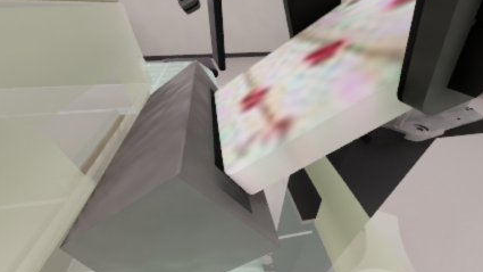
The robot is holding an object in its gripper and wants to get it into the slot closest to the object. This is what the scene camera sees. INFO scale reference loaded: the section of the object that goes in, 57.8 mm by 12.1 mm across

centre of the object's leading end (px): (226, 133)
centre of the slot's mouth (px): (223, 127)
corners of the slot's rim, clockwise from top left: (210, 87), (228, 110), (245, 192), (214, 165)
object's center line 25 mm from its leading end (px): (281, 98)
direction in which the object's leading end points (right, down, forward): [-0.85, 0.50, 0.19]
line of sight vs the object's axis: 76.4 deg
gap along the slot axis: 1.4 mm
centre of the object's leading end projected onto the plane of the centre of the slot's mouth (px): (223, 135)
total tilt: 1.2 deg
